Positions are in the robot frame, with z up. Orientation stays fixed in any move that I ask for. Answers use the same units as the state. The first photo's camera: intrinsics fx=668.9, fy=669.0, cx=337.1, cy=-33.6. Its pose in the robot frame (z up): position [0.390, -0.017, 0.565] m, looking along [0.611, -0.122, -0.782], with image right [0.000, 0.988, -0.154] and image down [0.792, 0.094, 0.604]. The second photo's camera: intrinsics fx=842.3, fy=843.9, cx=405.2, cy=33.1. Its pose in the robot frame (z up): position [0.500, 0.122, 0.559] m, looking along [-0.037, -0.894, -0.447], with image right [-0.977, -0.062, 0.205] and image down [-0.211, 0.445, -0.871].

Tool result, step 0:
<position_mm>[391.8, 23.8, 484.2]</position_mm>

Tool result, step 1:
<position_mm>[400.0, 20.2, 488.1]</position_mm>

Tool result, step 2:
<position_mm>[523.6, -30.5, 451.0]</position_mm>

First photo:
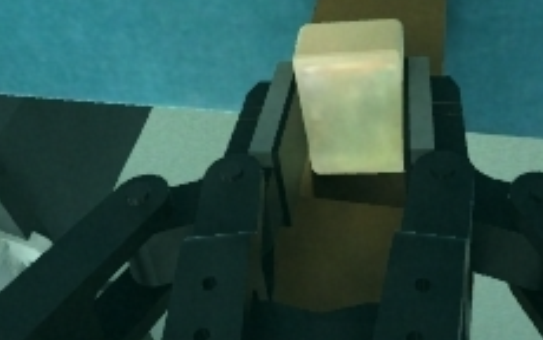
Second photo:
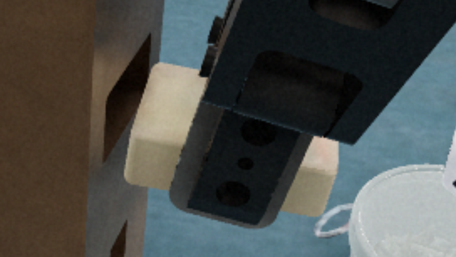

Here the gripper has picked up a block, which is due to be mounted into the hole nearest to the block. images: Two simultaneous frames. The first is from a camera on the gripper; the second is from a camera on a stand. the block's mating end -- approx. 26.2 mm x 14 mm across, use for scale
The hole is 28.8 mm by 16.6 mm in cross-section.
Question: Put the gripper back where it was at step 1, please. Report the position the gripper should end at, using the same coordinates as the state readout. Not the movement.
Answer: [400.0, 20.2, 488.1]
